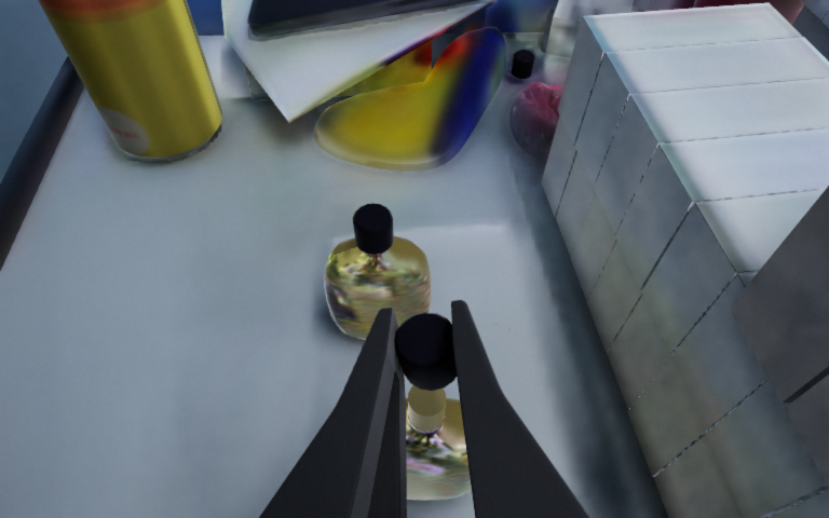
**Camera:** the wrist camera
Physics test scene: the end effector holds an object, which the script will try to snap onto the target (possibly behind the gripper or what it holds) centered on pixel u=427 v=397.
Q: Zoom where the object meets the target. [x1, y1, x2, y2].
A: [370, 290, 530, 450]
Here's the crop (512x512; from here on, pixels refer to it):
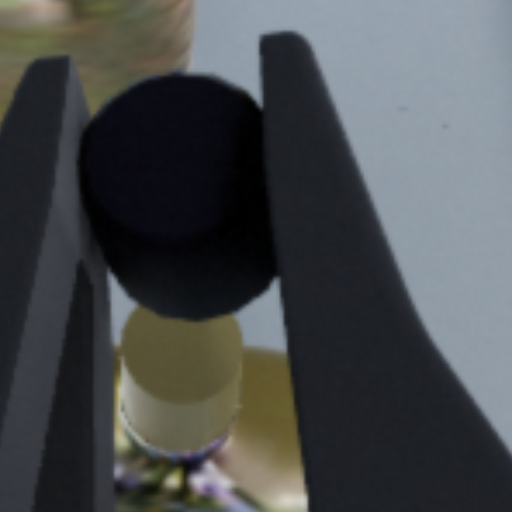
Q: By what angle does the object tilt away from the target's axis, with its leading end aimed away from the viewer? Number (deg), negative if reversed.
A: 3
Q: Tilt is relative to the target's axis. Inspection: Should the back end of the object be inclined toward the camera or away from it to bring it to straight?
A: The back end should be inclined 3° away from the camera.
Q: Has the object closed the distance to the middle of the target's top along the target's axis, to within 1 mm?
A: No
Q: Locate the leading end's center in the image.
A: [197, 232]
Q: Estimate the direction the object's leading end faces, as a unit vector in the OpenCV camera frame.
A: [0.15, 0.57, 0.81]
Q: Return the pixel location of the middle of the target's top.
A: [182, 344]
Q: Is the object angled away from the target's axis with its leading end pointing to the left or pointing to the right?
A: Right
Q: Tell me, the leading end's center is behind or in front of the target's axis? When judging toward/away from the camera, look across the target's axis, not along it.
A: In front
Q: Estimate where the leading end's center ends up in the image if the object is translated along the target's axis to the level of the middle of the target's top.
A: [190, 381]
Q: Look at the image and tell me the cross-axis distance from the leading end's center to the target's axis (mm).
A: 3.7
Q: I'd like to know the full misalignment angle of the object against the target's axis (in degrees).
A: 9
